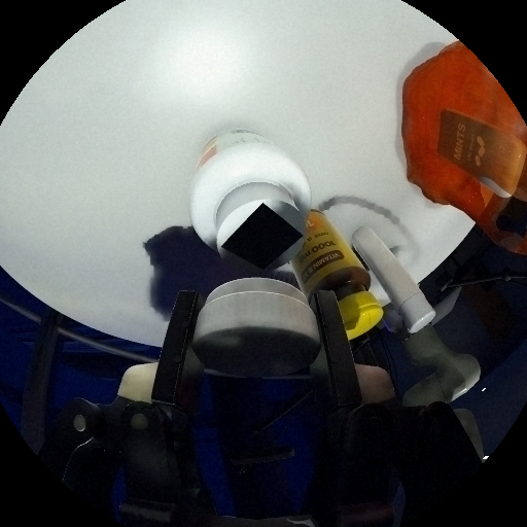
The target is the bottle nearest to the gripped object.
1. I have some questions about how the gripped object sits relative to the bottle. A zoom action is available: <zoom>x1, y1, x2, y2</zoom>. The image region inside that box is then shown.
<zoom>120, 170, 380, 430</zoom>
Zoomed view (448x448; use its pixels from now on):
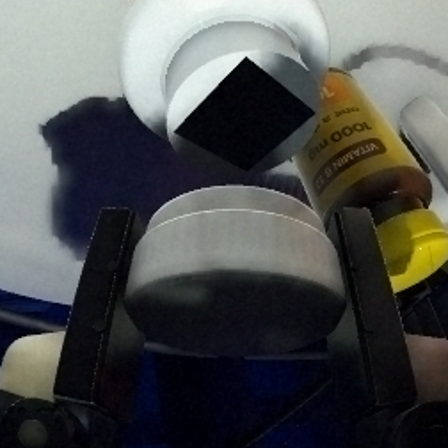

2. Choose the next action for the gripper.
Tilt the gripped object's rear end 11 degrees right and 5 degrees farther from the camera, pivoting on its leading end. Move the gripped object 9 mm right and 16 mm closer to the camera. Then slide it straight on.

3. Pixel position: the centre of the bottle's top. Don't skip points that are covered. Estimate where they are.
(246, 122)

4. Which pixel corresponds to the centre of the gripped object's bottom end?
(235, 248)

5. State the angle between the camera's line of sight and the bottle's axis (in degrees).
40 degrees

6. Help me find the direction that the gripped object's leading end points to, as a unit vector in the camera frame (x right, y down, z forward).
[-0.01, -0.66, 0.75]

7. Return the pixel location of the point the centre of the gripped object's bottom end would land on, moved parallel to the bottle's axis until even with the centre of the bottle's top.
(221, 184)

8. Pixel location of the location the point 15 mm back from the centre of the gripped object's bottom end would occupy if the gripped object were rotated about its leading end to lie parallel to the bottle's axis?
(251, 316)

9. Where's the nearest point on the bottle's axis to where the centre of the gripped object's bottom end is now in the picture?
(268, 187)
